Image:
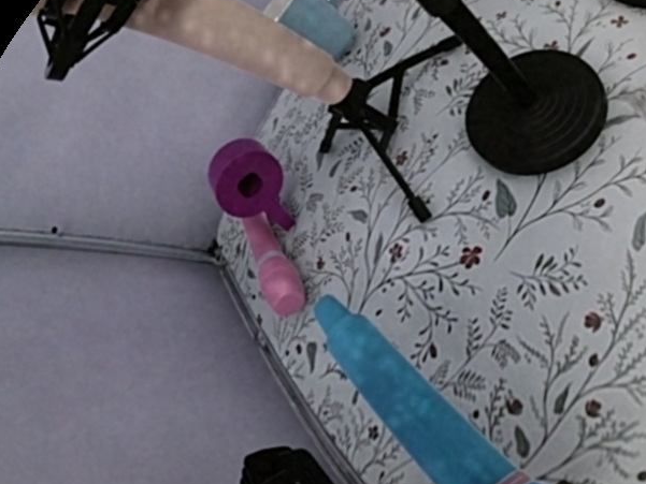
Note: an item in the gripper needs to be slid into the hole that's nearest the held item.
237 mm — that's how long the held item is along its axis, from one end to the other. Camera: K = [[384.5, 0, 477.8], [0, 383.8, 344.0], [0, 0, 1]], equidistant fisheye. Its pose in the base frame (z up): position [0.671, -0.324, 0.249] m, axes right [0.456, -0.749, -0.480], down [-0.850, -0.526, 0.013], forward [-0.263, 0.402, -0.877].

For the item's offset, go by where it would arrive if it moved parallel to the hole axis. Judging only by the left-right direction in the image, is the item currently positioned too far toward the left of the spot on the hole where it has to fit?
Yes
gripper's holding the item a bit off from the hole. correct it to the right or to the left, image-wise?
to the right
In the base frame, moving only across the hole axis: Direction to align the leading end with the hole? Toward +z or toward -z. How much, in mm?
-z, 8 mm
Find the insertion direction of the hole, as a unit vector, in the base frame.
[0.15, 0.99, 0.00]
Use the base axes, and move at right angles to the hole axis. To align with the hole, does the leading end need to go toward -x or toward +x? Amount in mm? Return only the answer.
+x, 5 mm
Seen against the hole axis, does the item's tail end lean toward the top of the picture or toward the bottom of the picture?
up
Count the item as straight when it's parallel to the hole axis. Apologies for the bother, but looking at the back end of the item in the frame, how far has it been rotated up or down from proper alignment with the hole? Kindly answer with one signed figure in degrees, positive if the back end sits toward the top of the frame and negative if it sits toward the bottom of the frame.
+6.8°
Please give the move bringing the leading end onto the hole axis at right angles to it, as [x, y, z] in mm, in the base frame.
[5.2, -0.8, -7.8]
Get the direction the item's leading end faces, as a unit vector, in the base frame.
[0.07, 0.99, -0.08]
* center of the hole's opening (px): (250, 185)
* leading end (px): (323, 304)
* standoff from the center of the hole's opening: 202 mm
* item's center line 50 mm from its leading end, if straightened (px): (362, 353)
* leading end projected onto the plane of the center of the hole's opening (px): (242, 188)
